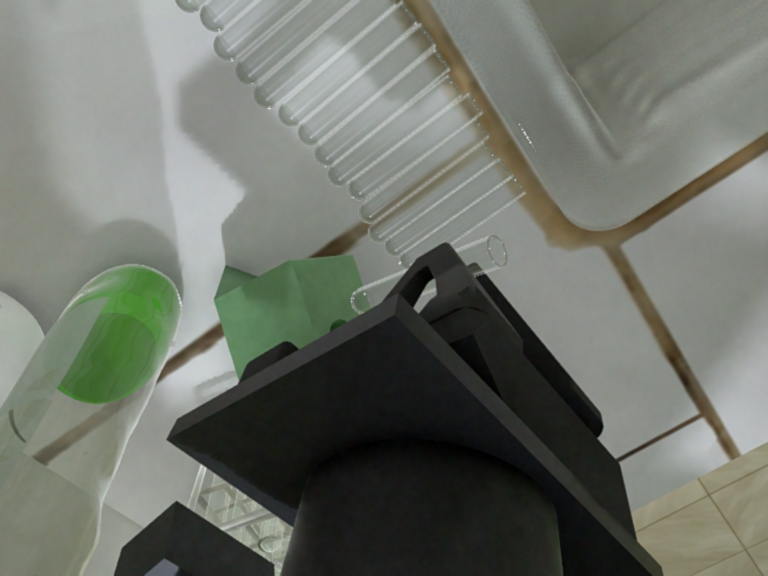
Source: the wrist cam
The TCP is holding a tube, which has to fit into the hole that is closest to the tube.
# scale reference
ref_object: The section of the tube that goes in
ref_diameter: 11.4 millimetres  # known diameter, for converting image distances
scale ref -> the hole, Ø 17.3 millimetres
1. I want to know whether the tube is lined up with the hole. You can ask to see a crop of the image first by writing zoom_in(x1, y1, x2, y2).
zoom_in(290, 240, 460, 410)
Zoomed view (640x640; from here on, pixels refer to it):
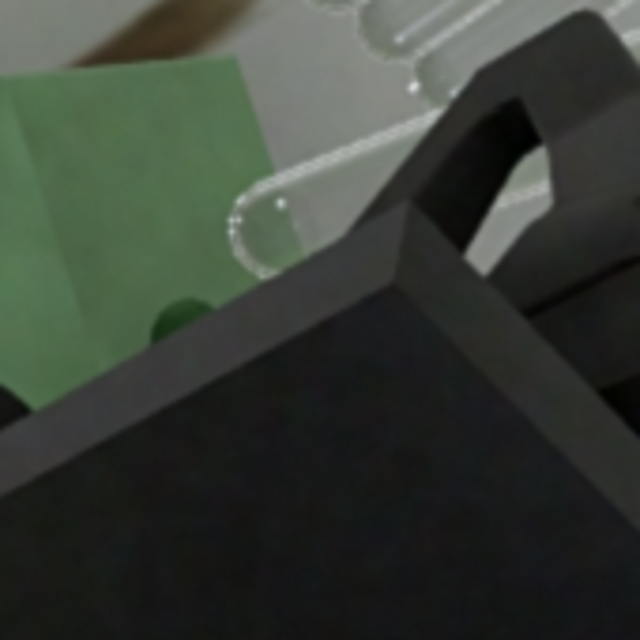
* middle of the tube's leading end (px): (247, 242)
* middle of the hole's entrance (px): (203, 371)
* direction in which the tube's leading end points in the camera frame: [-0.69, 0.27, 0.67]

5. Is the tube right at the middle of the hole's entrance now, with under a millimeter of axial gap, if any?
no
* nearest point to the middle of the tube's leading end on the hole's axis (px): (272, 345)
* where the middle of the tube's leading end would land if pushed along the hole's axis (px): (180, 270)
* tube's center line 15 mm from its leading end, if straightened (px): (349, 199)

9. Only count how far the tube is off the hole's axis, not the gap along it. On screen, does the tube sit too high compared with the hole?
Yes

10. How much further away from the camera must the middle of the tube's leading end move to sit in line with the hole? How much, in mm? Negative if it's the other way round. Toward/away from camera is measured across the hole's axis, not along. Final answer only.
-3

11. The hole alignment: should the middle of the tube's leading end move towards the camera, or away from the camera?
towards

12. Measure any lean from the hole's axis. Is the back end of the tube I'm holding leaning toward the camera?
Yes.
